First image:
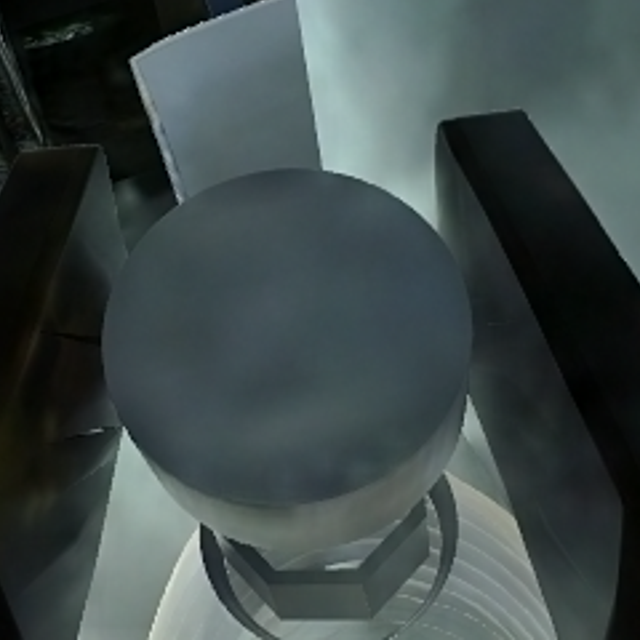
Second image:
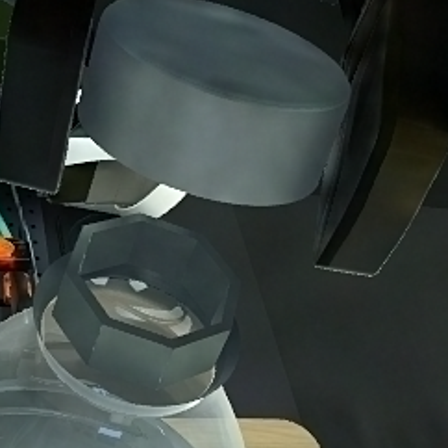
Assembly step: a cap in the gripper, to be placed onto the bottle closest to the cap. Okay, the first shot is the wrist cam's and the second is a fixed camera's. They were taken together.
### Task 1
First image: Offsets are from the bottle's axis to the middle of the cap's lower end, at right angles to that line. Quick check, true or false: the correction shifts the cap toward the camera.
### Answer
False

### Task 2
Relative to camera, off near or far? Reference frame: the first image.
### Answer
Near

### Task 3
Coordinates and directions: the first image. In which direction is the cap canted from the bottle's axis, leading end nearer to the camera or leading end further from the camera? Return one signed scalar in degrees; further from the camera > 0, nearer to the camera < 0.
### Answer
12

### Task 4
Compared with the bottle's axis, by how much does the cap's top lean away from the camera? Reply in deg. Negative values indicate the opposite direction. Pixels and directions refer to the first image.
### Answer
-12

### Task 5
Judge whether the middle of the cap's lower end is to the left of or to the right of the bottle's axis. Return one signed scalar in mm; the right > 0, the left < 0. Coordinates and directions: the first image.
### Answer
0
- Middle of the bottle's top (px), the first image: (315,477)
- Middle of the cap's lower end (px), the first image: (295,376)
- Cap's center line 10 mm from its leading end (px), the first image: (282,320)
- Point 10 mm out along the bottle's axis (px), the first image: (301,421)
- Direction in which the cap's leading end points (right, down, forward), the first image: [0.15, 0.60, 0.78]
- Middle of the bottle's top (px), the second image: (156,276)
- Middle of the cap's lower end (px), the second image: (200,140)
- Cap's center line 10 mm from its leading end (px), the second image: (226,57)
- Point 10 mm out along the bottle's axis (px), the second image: (179,217)
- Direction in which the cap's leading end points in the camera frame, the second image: [-0.29, 0.81, 0.51]
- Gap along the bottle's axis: 20 mm
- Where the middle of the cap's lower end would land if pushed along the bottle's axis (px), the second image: (152,264)
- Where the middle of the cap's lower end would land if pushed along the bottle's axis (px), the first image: (324,495)
